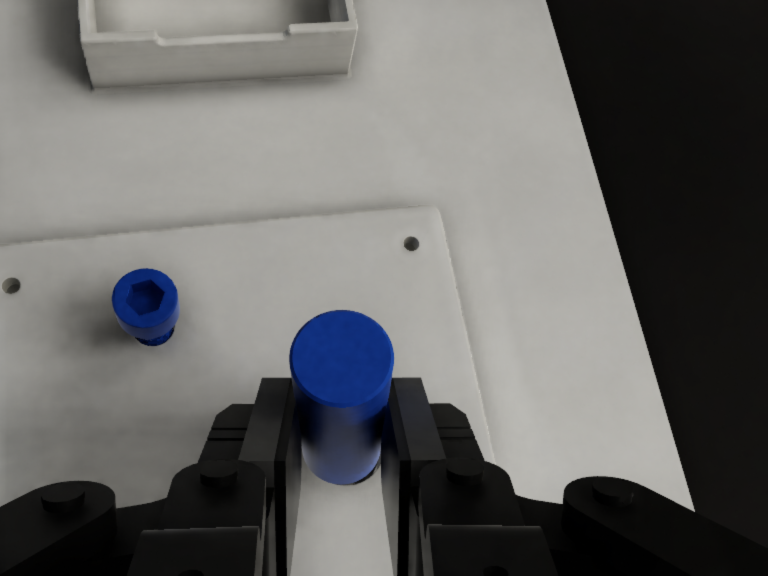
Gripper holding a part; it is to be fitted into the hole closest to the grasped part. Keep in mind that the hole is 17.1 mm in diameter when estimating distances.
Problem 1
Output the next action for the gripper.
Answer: Swing the part's tail end 7° right and 5° down in the image, pivoting on its bottom. Shift the part 2.0 mm right and 2.2 mm up in the image. Then guide it straight in.
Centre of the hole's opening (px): [345, 444]
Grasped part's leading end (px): [341, 445]
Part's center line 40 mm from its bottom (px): [341, 377]
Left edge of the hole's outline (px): [305, 443]
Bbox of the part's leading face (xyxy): [302, 408, 380, 485]
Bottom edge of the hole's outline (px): [344, 485]
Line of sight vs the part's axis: 16°
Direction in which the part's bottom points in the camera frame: [-0.04, 0.44, 0.90]
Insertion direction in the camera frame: [-0.16, 0.36, 0.92]
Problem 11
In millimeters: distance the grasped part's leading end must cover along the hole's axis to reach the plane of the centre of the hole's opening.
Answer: Can't tell exactly from nearly end-on: probably 0 to 19 mm. A side view would settle it.
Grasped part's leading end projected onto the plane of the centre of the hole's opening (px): [335, 455]
